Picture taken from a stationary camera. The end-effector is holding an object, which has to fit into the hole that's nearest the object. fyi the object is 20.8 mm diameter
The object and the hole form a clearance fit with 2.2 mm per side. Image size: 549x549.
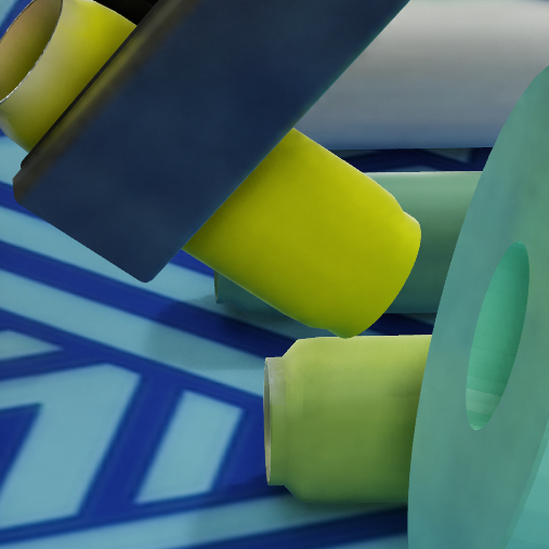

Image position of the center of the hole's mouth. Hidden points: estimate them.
(497, 335)
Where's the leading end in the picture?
(376, 277)
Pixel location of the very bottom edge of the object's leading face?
(341, 338)
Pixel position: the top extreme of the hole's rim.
(519, 241)
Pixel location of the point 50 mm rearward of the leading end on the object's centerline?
(66, 78)
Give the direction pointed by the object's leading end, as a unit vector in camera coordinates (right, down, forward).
[0.75, 0.51, 0.41]
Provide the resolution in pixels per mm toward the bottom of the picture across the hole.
7.7
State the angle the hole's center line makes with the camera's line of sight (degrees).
76°
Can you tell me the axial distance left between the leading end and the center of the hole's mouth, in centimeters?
1.64 cm
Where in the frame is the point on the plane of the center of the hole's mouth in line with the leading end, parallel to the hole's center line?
(495, 306)
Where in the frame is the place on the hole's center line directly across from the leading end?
(376, 306)
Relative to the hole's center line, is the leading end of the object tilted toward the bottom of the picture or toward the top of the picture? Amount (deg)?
down, 18°
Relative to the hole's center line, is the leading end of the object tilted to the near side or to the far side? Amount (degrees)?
far side, 11°
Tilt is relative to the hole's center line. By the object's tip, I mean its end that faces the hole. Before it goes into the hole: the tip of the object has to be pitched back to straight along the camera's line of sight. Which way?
Toward the lens
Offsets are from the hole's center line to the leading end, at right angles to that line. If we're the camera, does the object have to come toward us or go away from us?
toward us
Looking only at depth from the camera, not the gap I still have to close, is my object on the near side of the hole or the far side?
It's on the far side.
